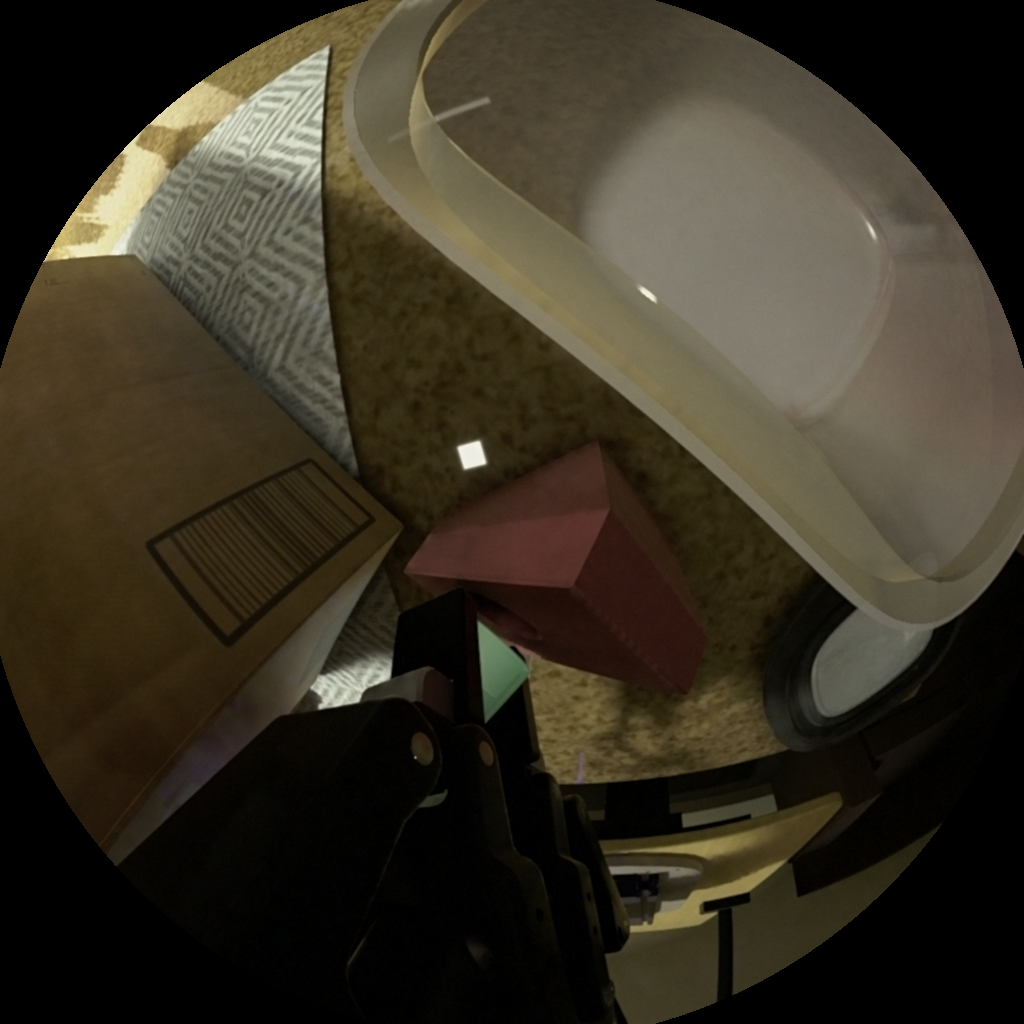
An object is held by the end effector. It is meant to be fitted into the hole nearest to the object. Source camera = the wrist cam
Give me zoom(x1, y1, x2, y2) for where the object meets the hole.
zoom(430, 520, 620, 710)
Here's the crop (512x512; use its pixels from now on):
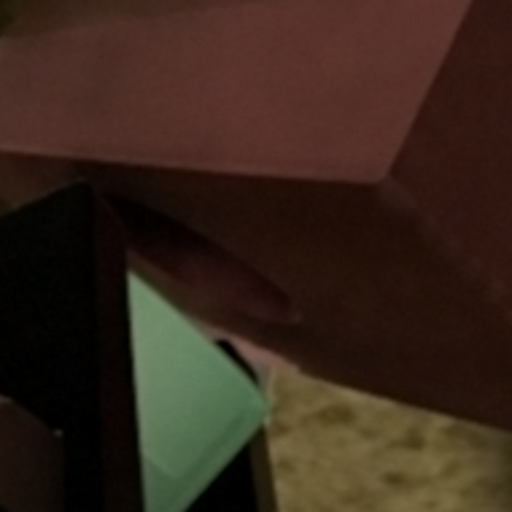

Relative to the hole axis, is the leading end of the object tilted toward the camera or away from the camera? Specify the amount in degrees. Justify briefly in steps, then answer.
If it were straight, the object would be seen about 82° from end-on
It's seen about 84° from end-on
Its rear end leans 84 - 82 = 2° away from the camera, so its leading end points toward the camera
=> 2° toward

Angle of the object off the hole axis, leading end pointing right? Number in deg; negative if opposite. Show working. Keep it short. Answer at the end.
Leading end at [183, 333]
10 mm back along its center line: [117, 403]
If it were straight, that would be at [134, 415]
The difference has a component of 21.2 px left
At about 9.93 px/mm, that's 21.2 / 9.93 = 2.1 mm
Its rear end leans asin(2.1 / 10) = 12° that way, so its leading end points right
=> 12

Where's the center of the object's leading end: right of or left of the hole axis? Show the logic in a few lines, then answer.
Leading end at [183, 333], hole at [188, 260]
Gap along the axis ≈ 7.0 mm
Pushed straight in, it lands at [217, 276]
Its miss has a component of 32.1 px right
Scale that way ≈ 9.55 px/mm
Offset = 32.1 / 9.55 = 3.4 mm
=> right

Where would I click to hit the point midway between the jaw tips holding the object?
[98, 322]

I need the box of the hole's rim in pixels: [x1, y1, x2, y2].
[81, 189, 300, 323]

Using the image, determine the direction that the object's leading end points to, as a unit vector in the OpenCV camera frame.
[0.66, -0.65, 0.38]

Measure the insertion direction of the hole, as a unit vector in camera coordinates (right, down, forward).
[0.48, -0.75, 0.45]

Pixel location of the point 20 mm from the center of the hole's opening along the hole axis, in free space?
[90, 423]
